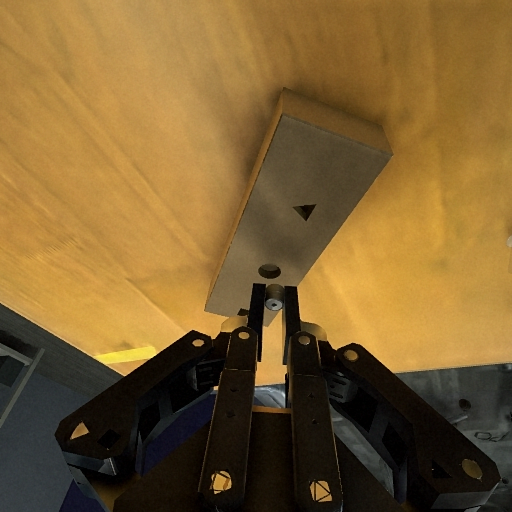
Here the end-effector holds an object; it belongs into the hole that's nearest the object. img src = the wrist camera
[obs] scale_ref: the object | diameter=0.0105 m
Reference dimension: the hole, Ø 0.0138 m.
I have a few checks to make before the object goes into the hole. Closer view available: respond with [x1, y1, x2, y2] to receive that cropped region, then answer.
[220, 220, 320, 320]
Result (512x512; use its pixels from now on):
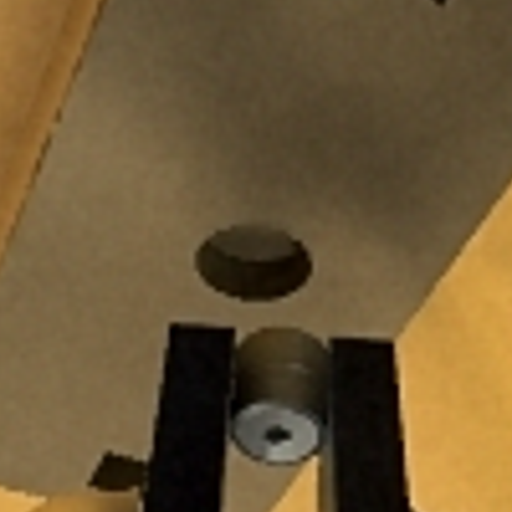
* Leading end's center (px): x=282, y=358
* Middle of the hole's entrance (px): x=253, y=264
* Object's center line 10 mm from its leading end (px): x=278, y=429
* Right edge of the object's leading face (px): x=331, y=361
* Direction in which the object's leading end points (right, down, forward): [0.09, -0.66, 0.75]
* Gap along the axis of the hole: 18.4 mm
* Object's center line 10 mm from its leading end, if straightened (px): x=278, y=435

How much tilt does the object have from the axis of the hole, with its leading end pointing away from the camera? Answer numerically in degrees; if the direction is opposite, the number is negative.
6

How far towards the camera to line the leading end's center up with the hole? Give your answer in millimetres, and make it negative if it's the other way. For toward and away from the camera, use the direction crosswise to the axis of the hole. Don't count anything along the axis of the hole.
-6.4

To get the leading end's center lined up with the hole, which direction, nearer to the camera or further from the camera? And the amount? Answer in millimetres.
6.4 mm further

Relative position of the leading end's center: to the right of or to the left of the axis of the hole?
Right

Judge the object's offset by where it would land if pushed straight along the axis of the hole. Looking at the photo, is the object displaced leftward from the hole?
No
